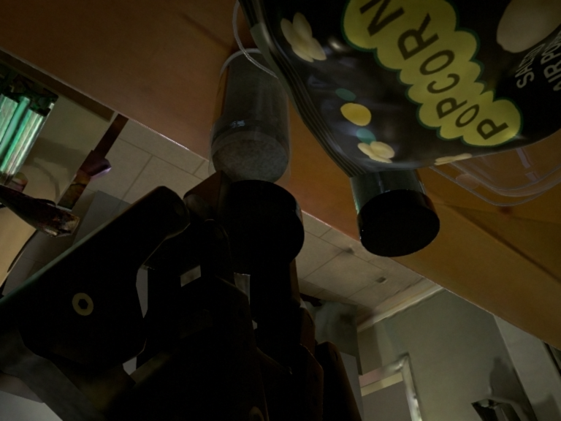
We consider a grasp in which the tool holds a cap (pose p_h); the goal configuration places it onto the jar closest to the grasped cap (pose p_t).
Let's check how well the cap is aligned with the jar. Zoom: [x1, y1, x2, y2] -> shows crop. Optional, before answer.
[140, 100, 350, 310]
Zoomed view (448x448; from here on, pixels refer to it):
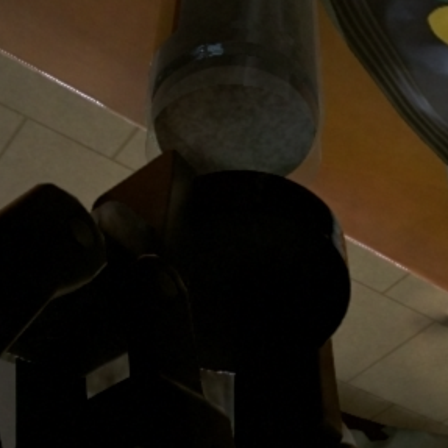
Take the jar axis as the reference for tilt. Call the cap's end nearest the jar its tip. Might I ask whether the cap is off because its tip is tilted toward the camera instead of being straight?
No
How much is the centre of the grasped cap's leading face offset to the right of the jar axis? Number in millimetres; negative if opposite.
2.1
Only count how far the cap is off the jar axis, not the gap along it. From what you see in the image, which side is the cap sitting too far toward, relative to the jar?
The right
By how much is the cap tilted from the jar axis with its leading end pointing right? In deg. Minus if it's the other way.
-1
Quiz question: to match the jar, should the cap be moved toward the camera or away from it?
Toward it
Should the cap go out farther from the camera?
No
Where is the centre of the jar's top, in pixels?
(234, 132)
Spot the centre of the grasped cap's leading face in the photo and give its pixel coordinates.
(240, 256)
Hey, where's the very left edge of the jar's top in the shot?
(153, 128)
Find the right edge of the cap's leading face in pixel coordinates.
(345, 259)
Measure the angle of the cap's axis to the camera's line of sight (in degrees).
40
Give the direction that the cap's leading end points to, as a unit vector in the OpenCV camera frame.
[-0.05, -0.62, 0.78]
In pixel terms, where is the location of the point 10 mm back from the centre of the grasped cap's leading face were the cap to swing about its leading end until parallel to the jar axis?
(239, 293)
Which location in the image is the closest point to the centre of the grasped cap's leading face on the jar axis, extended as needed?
(230, 234)
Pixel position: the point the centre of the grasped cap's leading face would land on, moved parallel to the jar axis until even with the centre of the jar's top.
(243, 155)
